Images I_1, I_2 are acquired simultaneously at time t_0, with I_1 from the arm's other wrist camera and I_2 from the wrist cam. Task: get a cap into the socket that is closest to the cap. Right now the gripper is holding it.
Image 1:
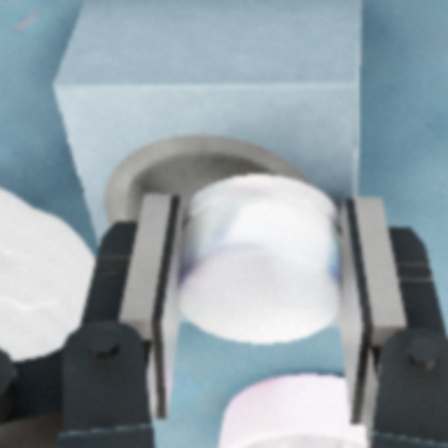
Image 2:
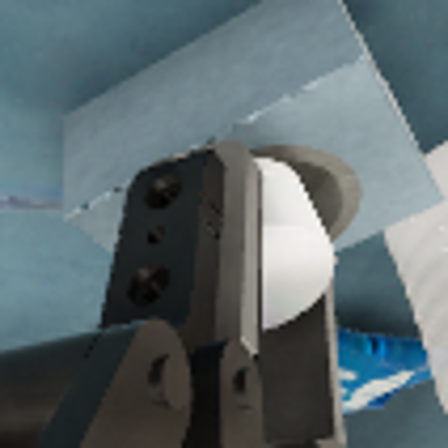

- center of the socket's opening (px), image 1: (212, 216)
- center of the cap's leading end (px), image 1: (261, 221)
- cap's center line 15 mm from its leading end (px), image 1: (259, 285)
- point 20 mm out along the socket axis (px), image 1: (199, 295)
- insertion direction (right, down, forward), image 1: [0.14, -0.74, 0.66]
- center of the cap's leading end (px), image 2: (235, 211)
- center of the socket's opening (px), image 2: (266, 215)
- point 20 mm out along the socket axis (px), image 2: (286, 297)
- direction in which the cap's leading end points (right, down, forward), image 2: [-0.24, -0.62, 0.75]
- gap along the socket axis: 3.5 mm
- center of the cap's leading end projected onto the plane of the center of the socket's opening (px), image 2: (233, 198)
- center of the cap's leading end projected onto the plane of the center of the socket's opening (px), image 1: (263, 208)

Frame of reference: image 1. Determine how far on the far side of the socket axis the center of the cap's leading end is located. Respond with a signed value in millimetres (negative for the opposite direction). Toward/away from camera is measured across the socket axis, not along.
-4.5

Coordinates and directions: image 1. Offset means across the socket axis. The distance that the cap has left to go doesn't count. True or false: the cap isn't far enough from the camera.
True

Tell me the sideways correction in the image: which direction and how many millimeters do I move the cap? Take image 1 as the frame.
Left, 9.5 mm

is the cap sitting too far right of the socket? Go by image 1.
yes

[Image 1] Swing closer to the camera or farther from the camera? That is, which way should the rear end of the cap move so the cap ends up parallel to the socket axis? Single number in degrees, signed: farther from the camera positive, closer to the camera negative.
-4

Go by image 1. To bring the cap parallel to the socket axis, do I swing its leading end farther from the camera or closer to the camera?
farther
